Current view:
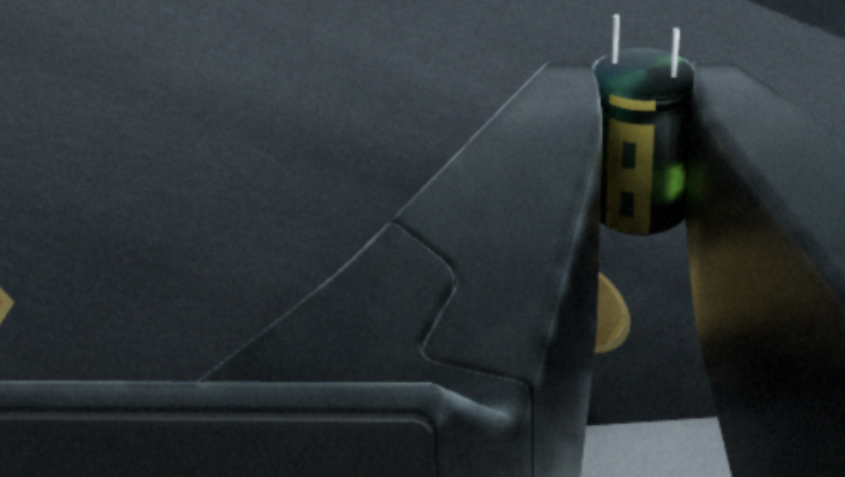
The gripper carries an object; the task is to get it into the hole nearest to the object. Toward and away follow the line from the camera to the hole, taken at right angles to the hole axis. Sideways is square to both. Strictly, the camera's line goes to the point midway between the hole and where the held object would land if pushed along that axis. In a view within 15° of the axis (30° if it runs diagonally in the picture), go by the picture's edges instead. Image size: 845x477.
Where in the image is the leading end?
(638, 210)
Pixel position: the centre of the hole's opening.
(566, 299)
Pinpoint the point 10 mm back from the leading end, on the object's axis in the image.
(642, 105)
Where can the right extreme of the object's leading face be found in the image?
(687, 221)
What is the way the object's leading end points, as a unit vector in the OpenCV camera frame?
[0.00, 0.89, 0.45]
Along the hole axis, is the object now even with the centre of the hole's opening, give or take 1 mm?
No
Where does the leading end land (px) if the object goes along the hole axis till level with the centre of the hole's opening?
(560, 339)
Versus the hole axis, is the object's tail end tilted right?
No
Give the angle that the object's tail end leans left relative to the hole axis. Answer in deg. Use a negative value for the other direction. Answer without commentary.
23
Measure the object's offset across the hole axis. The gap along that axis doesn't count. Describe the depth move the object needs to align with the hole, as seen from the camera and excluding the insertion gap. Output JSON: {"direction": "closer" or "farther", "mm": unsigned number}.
{"direction": "farther", "mm": 5.4}
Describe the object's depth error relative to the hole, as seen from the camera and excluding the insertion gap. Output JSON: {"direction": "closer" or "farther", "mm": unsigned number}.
{"direction": "closer", "mm": 5.4}
